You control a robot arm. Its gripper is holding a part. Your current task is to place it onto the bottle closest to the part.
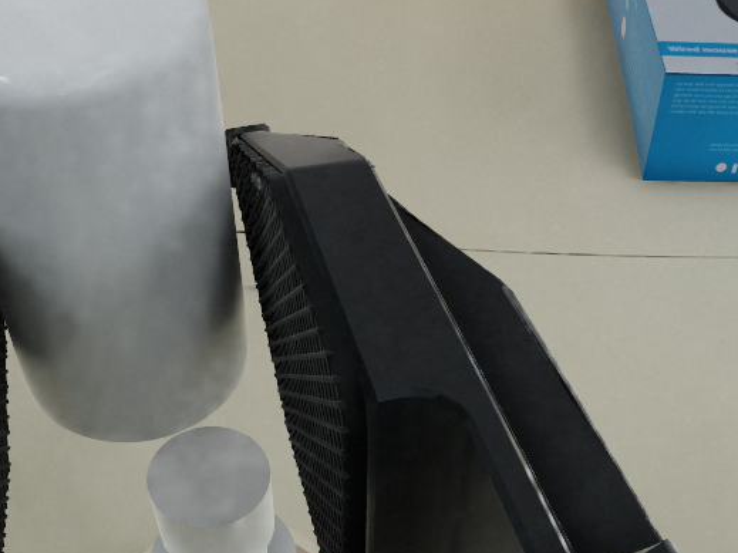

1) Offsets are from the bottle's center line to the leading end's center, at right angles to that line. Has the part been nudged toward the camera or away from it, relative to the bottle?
Away from it
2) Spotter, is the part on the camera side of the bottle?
No
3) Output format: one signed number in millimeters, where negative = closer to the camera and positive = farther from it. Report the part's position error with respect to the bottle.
5.7
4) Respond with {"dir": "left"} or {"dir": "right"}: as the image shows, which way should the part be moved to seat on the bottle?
{"dir": "right"}
